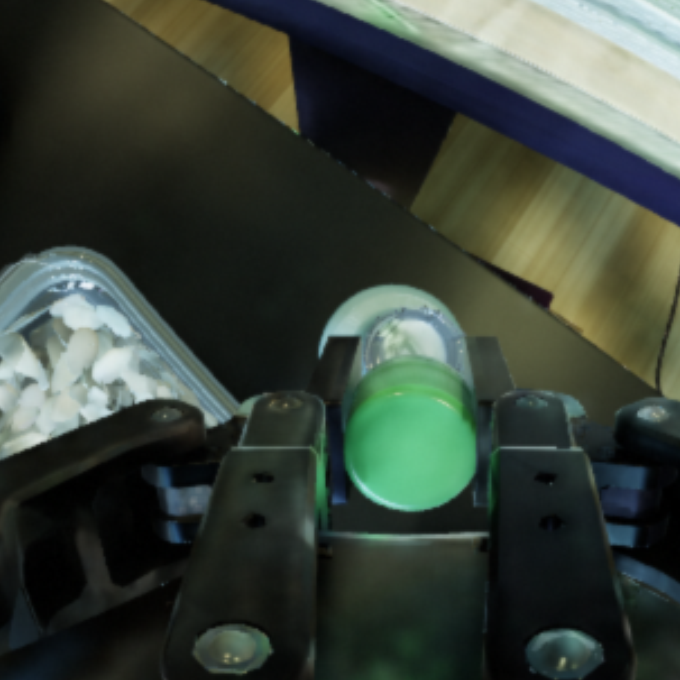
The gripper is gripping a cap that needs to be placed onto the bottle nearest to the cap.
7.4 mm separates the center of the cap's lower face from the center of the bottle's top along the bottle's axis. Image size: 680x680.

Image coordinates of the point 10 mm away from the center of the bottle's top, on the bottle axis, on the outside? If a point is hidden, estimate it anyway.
(430, 352)

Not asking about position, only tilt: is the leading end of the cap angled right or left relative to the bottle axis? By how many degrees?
right, 7°

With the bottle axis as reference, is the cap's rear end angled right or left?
left

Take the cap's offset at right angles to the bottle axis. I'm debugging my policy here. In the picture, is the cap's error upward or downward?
Downward

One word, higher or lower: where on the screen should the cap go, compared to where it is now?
higher

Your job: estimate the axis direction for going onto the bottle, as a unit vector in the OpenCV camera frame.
[-0.08, 0.20, 0.98]

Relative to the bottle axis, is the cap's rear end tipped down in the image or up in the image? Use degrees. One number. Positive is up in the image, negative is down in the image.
-16

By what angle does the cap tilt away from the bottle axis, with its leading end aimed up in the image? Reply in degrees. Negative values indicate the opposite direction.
16

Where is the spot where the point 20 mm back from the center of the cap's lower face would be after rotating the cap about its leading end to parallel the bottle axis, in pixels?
(426, 421)

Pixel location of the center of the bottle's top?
(423, 353)

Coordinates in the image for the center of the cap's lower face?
(412, 413)
